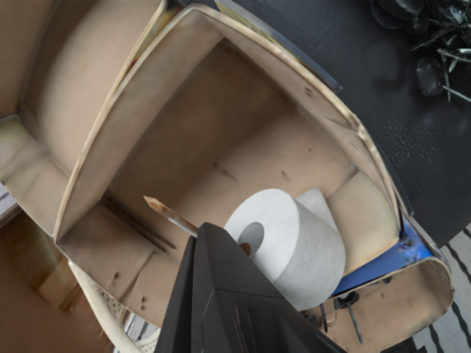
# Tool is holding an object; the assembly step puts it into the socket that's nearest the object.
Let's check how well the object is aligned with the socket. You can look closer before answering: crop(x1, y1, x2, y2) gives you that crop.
crop(120, 160, 300, 340)
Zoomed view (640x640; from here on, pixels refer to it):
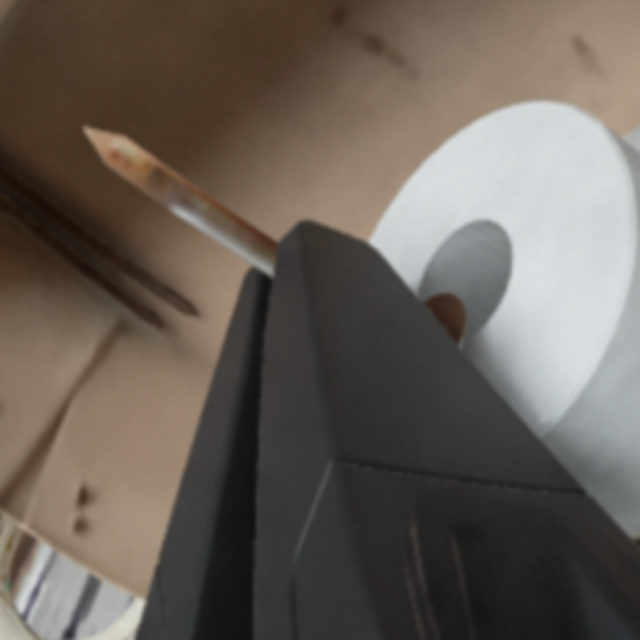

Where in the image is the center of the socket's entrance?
(461, 281)

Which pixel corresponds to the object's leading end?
(429, 356)

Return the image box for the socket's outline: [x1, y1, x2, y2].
[415, 219, 513, 346]

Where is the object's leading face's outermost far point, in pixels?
(404, 343)

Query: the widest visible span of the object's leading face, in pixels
130

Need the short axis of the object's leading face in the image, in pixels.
60

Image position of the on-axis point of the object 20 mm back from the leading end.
(284, 266)

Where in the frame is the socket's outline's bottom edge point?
(431, 344)

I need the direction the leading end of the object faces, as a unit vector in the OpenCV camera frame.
[0.77, 0.59, 0.24]

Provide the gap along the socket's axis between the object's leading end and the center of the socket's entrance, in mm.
2.9

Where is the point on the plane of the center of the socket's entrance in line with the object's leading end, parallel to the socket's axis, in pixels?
(447, 364)

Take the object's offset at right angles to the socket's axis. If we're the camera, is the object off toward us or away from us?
toward us

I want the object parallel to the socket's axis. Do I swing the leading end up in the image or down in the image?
up

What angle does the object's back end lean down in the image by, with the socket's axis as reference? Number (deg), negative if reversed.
-6

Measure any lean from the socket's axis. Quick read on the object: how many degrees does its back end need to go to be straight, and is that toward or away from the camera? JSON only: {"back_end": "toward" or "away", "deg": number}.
{"back_end": "toward", "deg": 10}

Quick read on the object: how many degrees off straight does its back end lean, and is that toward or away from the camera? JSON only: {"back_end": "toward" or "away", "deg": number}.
{"back_end": "away", "deg": 10}
